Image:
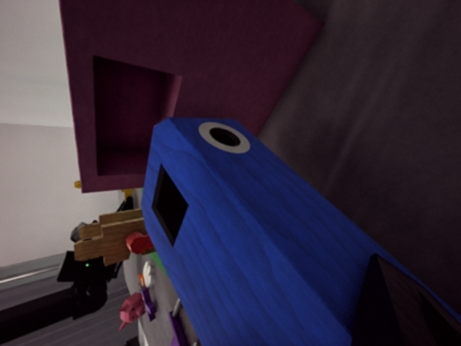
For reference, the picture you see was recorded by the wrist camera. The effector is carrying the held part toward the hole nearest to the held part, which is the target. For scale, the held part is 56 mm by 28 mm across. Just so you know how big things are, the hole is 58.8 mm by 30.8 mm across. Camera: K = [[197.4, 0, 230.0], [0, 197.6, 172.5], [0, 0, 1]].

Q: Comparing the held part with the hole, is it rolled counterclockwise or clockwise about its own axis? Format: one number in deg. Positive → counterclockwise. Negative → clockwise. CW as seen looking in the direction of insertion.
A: -1

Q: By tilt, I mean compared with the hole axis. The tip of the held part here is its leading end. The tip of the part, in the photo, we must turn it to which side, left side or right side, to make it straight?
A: right

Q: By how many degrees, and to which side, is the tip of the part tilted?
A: 10° to the left

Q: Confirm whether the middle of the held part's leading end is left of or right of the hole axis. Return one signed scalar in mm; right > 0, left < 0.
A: +12

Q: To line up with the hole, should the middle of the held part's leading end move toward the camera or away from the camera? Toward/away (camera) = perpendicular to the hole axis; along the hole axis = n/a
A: toward
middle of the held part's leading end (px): (178, 166)
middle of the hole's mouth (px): (135, 131)
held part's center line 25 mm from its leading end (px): (208, 208)
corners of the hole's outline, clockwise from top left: (92, 55), (182, 76), (158, 172), (97, 176)
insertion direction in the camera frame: [-0.43, -0.73, 0.53]
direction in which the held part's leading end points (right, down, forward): [-0.59, -0.65, 0.48]
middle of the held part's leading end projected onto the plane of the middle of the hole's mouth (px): (164, 132)
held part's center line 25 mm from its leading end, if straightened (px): (197, 213)
